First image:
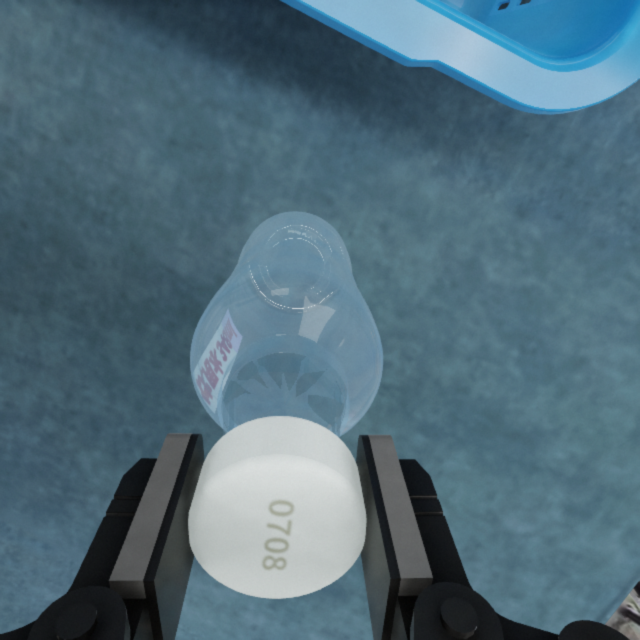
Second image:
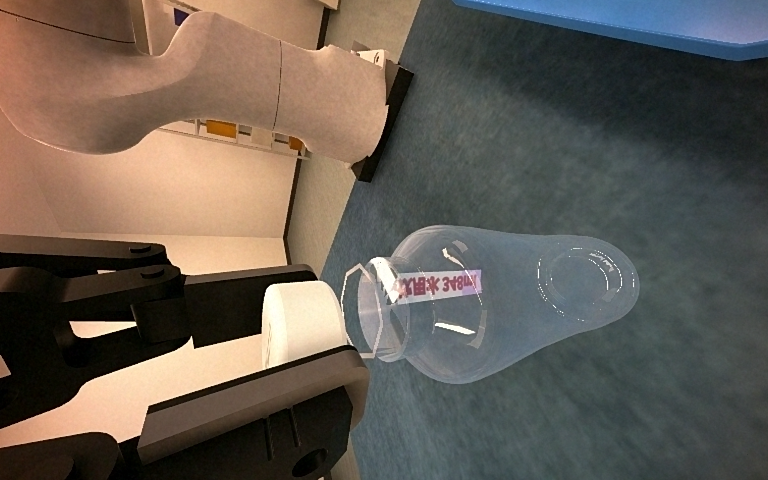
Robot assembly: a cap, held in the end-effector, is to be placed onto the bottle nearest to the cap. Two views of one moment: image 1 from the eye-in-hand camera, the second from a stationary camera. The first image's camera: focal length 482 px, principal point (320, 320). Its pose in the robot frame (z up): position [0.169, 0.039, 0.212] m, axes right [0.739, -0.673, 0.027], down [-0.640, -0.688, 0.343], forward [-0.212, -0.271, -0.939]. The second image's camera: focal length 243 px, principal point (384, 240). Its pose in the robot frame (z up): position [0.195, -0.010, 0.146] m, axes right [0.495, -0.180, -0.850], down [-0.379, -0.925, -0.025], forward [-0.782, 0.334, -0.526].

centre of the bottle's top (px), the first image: (282, 425)
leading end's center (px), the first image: (280, 480)
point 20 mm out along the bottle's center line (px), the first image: (277, 479)
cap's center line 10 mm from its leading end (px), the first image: (279, 512)
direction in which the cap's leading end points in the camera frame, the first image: [-0.04, -0.35, 0.94]
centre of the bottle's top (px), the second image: (358, 310)
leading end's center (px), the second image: (326, 338)
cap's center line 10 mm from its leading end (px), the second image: (292, 345)
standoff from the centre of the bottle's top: 9.4 mm
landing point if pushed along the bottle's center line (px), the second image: (353, 332)
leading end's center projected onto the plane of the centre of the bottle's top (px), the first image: (282, 455)
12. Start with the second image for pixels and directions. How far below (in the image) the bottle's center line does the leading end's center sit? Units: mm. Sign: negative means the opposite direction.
6.7
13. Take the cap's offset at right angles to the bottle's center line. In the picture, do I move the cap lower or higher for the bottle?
Move it higher in the picture.
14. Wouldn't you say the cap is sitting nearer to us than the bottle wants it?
No
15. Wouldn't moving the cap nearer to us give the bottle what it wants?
Yes
